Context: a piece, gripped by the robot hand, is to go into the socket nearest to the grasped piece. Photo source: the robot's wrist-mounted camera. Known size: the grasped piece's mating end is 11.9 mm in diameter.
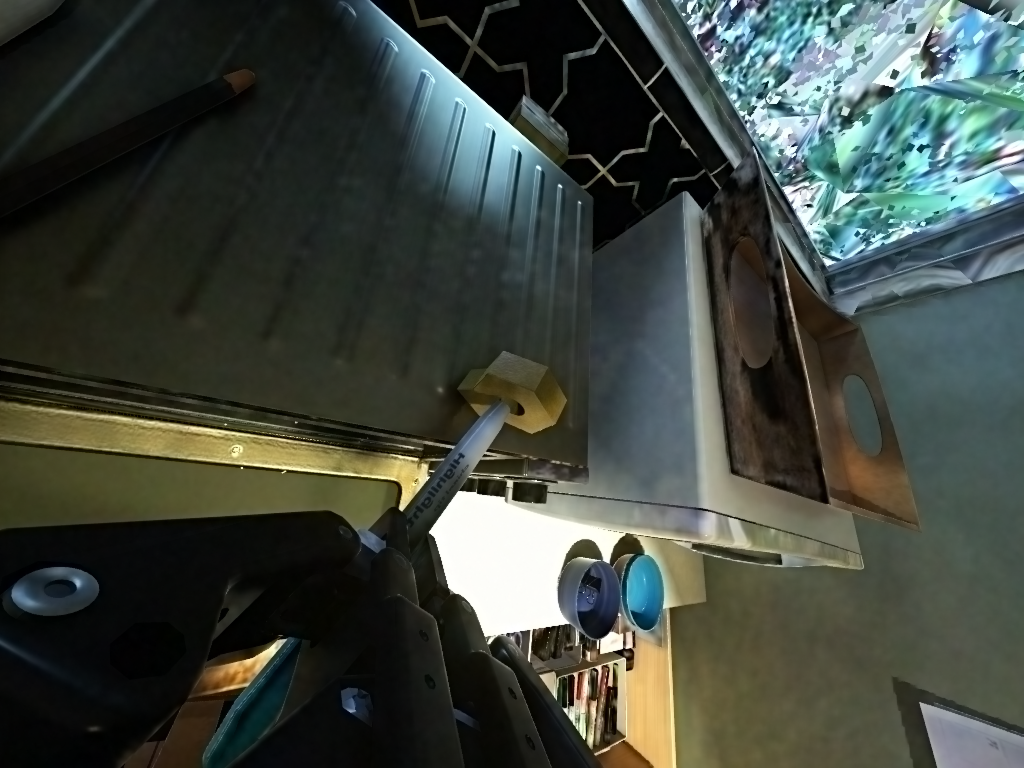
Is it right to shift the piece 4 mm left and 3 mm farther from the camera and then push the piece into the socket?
No. That move goes the wrong way. Tilt the piece's back end 5.1° right, pivoting on its leading end. Move the piece 4 mm right and 3 mm farther from the camera. Then push it straight in.

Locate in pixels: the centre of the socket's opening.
(511, 406)

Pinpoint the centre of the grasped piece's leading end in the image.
(503, 406)

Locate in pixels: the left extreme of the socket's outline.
(499, 398)

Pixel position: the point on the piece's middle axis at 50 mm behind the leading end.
(443, 484)

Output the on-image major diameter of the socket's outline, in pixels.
29 px

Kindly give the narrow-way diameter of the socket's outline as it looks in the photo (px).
13 px

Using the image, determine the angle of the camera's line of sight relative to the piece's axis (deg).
62.9°

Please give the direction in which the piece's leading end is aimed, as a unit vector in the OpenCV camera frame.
[0.53, -0.67, 0.52]

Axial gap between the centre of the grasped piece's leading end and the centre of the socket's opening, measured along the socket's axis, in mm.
4 mm

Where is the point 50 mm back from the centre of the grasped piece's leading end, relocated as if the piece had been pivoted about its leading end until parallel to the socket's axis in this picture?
(451, 490)

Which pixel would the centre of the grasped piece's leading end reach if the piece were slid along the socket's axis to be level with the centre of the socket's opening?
(506, 400)
